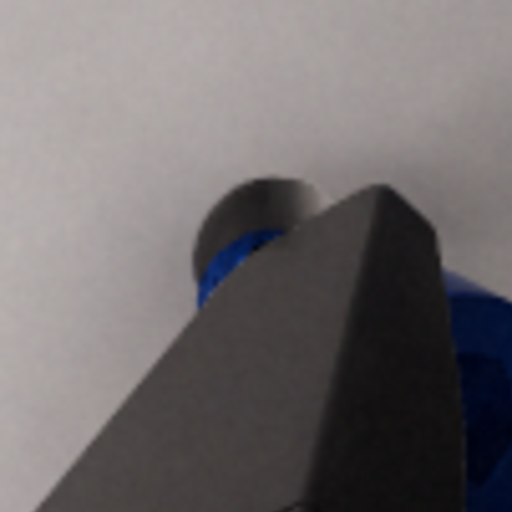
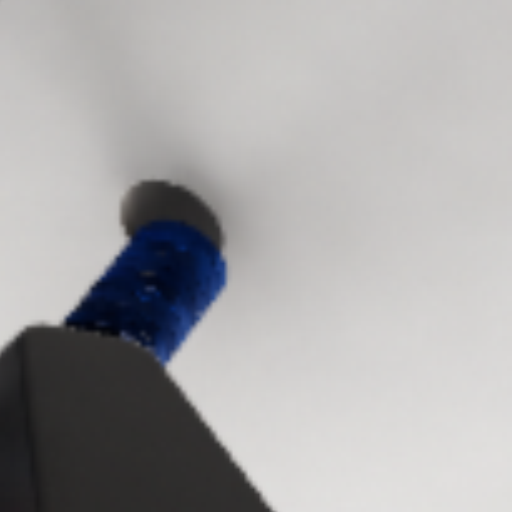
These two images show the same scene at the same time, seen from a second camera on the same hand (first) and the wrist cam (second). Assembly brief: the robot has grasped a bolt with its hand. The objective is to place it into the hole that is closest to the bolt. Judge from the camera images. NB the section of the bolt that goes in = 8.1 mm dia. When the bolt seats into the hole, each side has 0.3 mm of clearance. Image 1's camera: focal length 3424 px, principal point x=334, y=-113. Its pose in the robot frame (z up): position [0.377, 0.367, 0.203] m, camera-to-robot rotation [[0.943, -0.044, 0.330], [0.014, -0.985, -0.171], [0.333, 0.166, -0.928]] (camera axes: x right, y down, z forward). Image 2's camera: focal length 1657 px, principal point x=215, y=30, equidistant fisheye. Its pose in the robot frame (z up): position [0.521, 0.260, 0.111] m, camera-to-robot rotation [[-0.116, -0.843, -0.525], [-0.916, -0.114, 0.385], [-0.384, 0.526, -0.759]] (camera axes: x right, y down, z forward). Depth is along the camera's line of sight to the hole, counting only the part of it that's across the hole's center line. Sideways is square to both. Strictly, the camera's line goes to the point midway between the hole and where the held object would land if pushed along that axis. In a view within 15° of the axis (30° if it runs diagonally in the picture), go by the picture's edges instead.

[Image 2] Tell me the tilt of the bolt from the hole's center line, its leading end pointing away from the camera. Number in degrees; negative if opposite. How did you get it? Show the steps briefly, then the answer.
If it were straight, the bolt would be seen about 48° from end-on
It's seen about 48° from end-on
Its tail end leans 48 - 48 = 0°
Final answer: 0

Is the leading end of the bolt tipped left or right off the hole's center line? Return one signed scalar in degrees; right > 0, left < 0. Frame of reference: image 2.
4
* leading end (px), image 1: x=261, y=296
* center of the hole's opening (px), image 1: x=270, y=254
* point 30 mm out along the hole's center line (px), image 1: x=459, y=415
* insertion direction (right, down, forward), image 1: [-0.33, -0.17, 0.93]
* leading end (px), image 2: x=181, y=258
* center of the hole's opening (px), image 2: x=170, y=226
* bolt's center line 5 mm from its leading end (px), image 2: x=152, y=296
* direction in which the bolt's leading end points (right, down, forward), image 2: [0.44, -0.49, 0.75]
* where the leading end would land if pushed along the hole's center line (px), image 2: x=192, y=242
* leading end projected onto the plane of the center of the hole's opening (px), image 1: x=250, y=286
